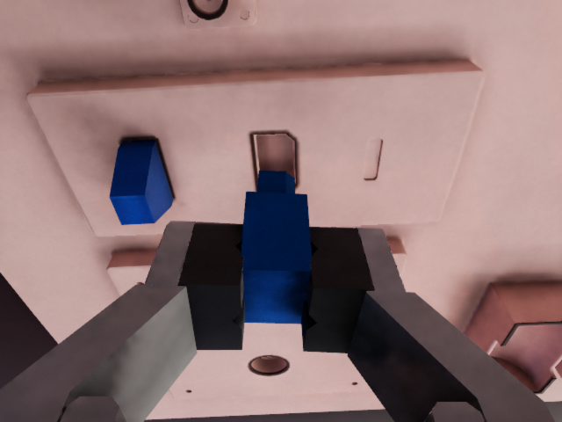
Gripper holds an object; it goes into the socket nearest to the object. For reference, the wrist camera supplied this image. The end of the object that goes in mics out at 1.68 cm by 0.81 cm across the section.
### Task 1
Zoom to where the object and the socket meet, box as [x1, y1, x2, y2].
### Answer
[160, 50, 490, 380]
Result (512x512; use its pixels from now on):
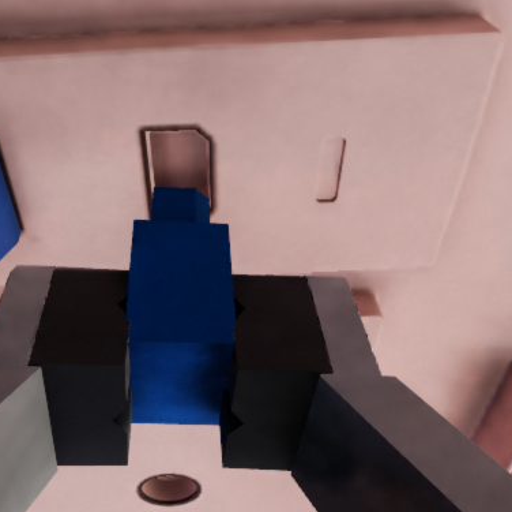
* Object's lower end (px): [180, 228]
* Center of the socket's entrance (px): [180, 178]
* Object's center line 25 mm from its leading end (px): [177, 383]
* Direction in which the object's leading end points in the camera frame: [0.01, -0.77, 0.64]
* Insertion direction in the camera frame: [-0.03, -0.64, 0.77]
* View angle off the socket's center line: 33°
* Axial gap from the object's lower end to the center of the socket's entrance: 0.024 m

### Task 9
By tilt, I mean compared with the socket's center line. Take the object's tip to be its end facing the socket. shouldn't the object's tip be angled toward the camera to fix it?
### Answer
no

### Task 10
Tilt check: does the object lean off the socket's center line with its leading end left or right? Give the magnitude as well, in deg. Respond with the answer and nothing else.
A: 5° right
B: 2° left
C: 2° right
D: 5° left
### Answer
C

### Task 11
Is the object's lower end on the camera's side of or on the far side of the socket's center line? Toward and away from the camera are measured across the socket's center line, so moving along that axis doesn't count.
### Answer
Camera's side

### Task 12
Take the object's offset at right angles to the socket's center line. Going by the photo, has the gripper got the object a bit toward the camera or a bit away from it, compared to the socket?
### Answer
A bit toward the camera, 7 mm.

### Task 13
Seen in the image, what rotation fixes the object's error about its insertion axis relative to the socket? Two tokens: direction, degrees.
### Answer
anticlockwise 5

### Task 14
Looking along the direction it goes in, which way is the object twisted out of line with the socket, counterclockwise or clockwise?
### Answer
It's twisted 5° clockwise out of line.
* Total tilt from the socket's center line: 10°
